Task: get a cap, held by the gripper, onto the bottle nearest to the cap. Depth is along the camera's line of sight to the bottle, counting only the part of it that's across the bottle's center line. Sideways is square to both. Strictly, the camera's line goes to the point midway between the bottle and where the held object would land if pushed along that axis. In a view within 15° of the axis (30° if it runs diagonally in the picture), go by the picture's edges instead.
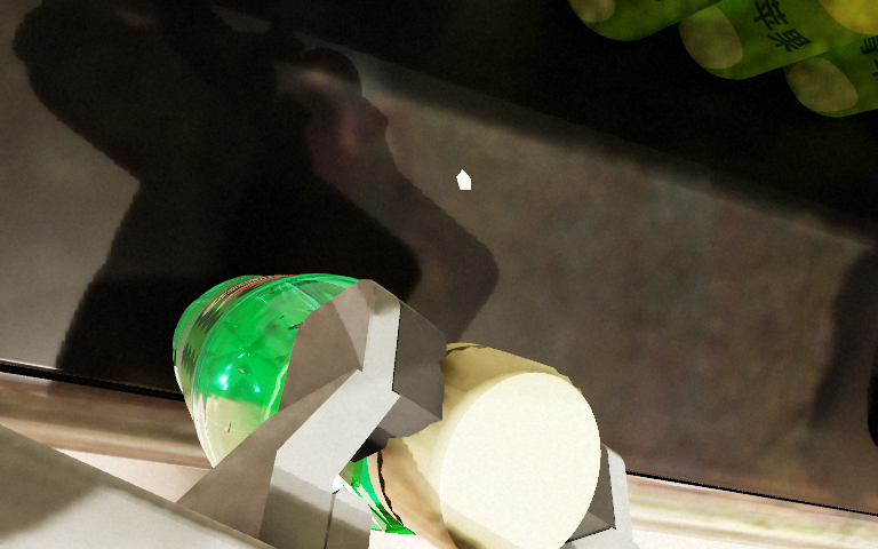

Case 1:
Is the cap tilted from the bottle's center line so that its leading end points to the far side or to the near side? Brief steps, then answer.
Leading end at (453, 438)
10 mm back along its center line: (490, 455)
If it were straight, that would be at (477, 450)
The difference has a component of 13.9 px to the far side
At about 6.2 px/mm, that's 13.9 / 6.2 = 2.2 mm
Its tail end leans asin(2.2 / 10) = 13° that way, so its leading end points to the near side
Final answer: Near side

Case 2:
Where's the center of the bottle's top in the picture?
(425, 462)

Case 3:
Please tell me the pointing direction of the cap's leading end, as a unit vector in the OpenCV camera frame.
[-0.53, -0.08, 0.85]

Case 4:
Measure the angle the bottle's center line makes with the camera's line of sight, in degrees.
22
